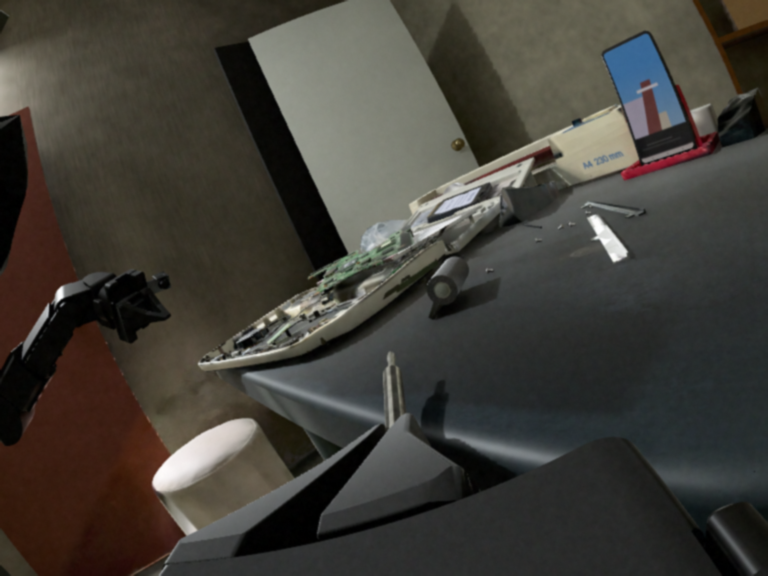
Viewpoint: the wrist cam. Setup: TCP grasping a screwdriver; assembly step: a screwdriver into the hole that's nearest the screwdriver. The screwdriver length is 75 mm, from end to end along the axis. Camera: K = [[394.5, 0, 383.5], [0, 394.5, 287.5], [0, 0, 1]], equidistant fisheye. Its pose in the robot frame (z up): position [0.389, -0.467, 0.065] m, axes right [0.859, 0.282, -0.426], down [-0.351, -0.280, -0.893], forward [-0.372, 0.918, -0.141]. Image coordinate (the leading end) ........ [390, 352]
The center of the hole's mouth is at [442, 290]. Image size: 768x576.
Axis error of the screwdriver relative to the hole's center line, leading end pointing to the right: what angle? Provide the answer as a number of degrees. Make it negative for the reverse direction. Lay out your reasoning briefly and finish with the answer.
Leading end at [390, 352]
30 mm back along its center line: [394, 397]
If it were straight, that would be at [362, 390]
The difference has a component of 30.4 px to the right
At about 2.77 px/mm, that's 30.4 / 2.77 = 11.0 mm
Its tail end leans asin(11.0 / 30) = 22° that way, so its leading end points to the left
So: -22
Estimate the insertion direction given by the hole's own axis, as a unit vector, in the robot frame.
[0.07, 1.00, 0.00]
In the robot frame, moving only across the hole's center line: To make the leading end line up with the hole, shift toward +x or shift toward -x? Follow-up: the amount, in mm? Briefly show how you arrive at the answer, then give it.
Move to the right ≈ 3.8 mm, along [0.89, -0.06, -0.45]
Move toward the bottom of the picture ≈ -0.4 mm, along [-0.45, 0.03, -0.89]
x: 3.8 × 0.89 + -0.4 × -0.45 = 3.6 mm
So: +x, 3.6 mm
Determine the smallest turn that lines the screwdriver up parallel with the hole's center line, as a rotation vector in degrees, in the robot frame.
[-13, 1, -18]
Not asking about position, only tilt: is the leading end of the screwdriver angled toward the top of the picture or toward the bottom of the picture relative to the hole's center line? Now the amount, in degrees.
Up, 3°
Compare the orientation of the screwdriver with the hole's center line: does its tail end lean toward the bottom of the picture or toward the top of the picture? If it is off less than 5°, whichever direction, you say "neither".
neither
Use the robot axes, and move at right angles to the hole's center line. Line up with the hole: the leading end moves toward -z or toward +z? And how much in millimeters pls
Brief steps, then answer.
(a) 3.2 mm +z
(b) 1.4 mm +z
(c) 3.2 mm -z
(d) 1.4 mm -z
Move to the right ≈ 3.8 mm, along [0.89, -0.06, -0.45]
Move toward the bottom of the picture ≈ -0.4 mm, along [-0.45, 0.03, -0.89]
z: 3.8 × -0.45 + -0.4 × -0.89 = -1.4 mm
So: d
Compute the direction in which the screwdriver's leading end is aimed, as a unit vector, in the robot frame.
[-0.24, 0.95, 0.22]
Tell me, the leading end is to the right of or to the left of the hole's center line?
Left
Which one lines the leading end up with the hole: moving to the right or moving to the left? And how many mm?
Right, 3.8 mm
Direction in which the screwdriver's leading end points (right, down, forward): [-0.03, -0.38, 0.93]
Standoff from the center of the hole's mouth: 82.6 mm
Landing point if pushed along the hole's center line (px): [435, 290]
